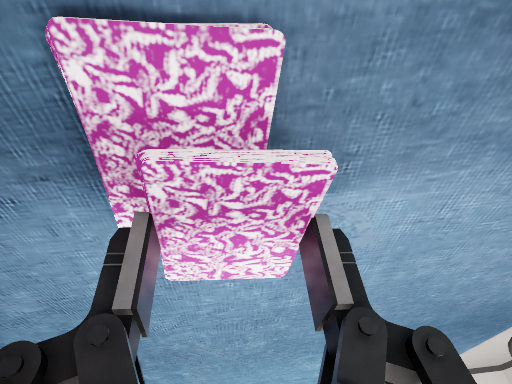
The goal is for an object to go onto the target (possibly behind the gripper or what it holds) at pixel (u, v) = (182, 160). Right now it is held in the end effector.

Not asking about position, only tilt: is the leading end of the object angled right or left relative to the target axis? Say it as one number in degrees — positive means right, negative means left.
0.9

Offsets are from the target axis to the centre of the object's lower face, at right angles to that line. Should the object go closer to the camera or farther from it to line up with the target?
Closer

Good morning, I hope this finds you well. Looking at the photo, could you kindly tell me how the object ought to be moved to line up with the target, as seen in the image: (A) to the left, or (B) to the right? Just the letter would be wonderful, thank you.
A

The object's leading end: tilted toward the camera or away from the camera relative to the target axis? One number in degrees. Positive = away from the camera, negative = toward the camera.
-3.7

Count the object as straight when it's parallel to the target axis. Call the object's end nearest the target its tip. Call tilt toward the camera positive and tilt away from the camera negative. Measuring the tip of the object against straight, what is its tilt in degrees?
+3.7°

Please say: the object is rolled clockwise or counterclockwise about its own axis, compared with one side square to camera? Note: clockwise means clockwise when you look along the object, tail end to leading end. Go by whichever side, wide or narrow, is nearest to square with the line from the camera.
Clockwise
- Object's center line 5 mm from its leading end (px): (233, 236)
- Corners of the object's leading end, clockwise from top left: (135, 146), (336, 148), (285, 267), (170, 271)
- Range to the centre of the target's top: 11.5 cm
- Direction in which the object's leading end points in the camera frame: [-0.08, -0.80, 0.59]
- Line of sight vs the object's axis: 59.5 deg
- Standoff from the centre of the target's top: 9 mm
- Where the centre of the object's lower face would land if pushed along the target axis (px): (232, 207)
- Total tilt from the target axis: 3.8 deg
